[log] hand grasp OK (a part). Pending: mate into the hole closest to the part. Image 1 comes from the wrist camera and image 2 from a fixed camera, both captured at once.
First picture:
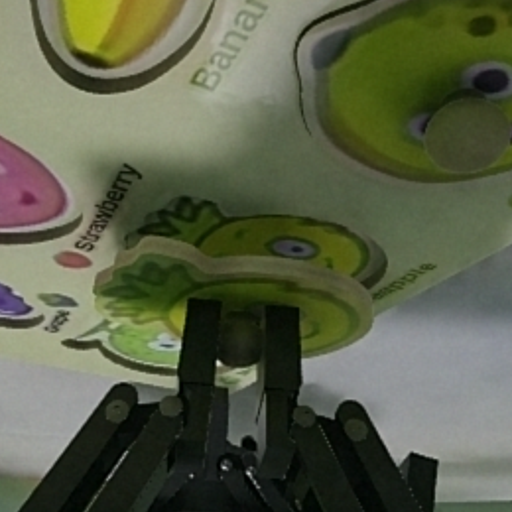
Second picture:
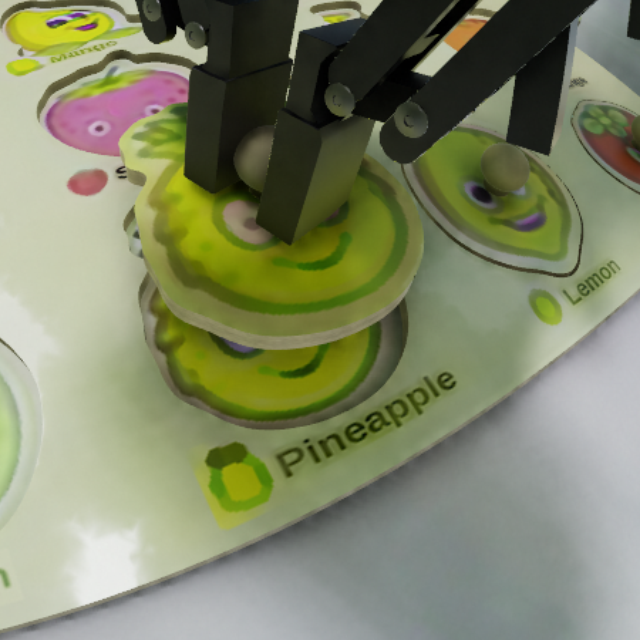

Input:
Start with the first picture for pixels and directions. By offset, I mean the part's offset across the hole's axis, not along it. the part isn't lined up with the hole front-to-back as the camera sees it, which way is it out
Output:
forward, toward the camera
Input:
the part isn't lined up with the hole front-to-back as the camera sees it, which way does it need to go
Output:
back, away from the camera
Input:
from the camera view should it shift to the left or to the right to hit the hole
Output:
to the right
